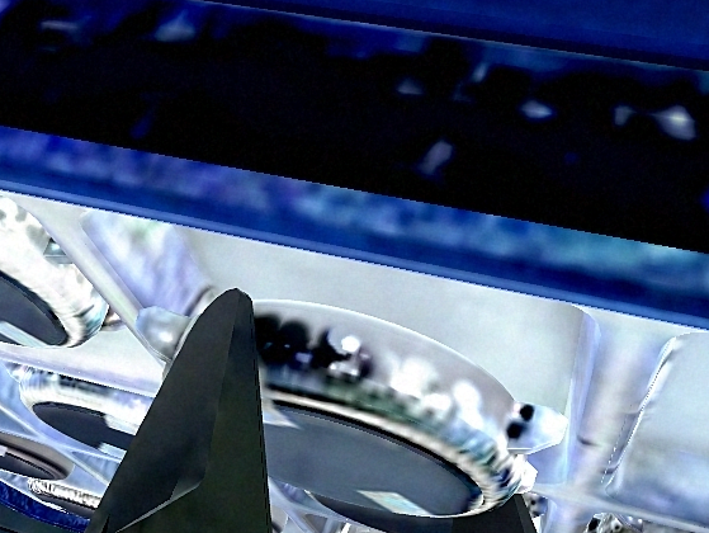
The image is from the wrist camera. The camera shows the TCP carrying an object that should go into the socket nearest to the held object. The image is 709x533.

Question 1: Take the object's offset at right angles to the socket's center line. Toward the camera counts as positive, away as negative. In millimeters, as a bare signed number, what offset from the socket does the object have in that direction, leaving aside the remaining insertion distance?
2
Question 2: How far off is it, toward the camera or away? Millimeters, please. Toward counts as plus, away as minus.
+2 mm
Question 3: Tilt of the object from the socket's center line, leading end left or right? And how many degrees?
1.2° left
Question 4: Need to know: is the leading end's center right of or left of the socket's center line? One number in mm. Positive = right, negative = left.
0
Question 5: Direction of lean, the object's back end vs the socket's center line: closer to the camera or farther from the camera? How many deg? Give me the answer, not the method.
0.8° closer
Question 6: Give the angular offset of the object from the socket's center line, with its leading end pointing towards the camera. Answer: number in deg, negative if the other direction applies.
-0.8
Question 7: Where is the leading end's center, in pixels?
(359, 373)
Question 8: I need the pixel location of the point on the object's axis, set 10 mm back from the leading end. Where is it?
(337, 446)
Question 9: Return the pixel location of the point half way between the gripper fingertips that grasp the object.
(361, 388)
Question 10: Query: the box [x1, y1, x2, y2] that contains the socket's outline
[61, 199, 611, 491]
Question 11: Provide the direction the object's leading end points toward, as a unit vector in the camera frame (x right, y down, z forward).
[0.27, -0.90, 0.34]
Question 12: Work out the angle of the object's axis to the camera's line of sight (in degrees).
69.5
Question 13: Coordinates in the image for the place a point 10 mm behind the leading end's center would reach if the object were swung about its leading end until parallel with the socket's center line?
(335, 446)
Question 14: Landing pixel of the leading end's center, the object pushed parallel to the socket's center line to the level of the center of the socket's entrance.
(361, 367)
